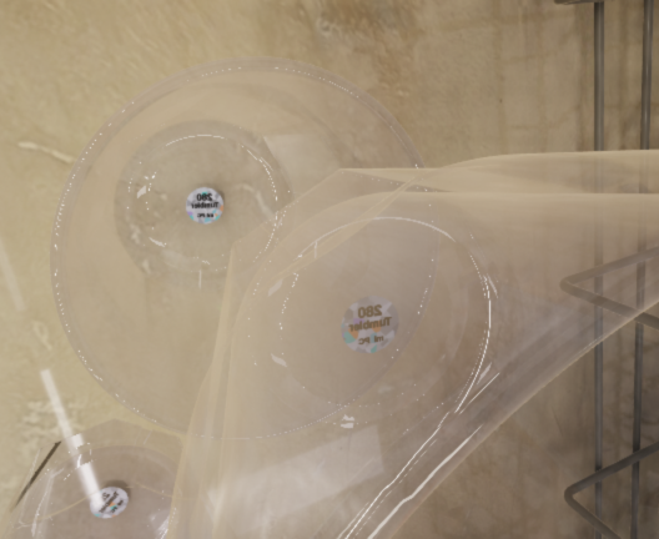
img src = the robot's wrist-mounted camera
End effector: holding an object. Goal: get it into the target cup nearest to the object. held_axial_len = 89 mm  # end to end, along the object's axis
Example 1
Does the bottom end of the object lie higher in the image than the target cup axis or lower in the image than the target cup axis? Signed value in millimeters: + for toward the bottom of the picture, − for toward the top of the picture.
11.2

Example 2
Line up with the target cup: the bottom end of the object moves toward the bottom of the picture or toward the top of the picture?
up

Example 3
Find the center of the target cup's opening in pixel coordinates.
(274, 264)

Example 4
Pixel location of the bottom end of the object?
(365, 319)

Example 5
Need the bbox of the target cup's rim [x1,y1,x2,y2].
[66, 72, 431, 432]

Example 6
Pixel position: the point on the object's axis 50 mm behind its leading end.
(485, 450)

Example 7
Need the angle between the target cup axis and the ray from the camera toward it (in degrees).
21.2 deg

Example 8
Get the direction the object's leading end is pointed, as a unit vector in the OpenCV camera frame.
[-0.32, -0.26, 0.91]

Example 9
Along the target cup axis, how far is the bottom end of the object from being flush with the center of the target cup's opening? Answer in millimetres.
11.4 mm

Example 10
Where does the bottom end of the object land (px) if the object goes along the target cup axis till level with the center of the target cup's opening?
(344, 303)
